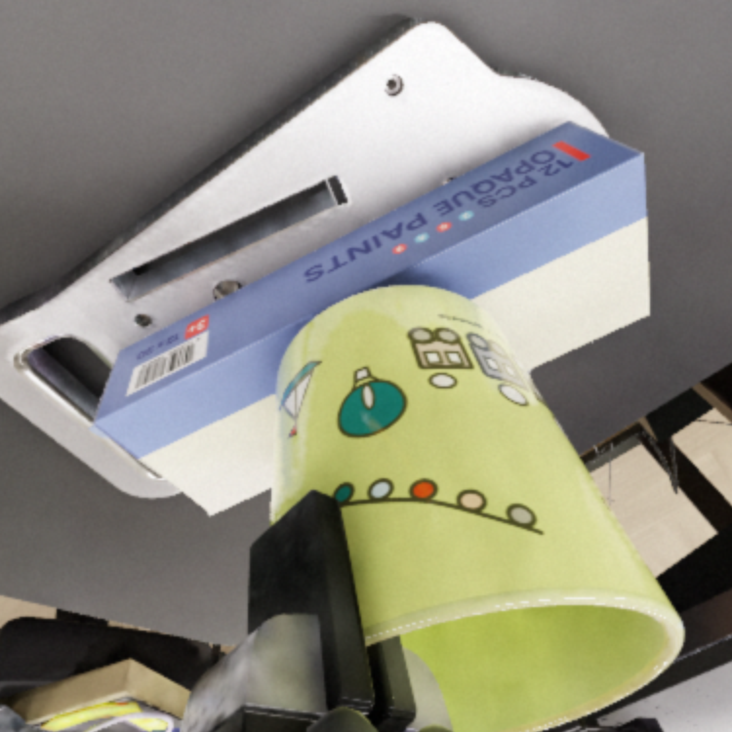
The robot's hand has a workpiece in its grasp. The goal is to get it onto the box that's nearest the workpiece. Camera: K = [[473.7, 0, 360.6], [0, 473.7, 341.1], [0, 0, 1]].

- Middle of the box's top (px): (386, 367)
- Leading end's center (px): (393, 382)
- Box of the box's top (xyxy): [85, 146, 652, 518]
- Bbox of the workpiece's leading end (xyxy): [277, 283, 505, 457]
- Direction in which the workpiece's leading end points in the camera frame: [-0.12, -0.61, 0.79]
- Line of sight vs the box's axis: 42°
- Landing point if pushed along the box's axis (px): (387, 366)
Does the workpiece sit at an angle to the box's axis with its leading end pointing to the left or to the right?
Right
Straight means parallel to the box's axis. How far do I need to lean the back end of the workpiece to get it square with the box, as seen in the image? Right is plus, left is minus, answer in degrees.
4°
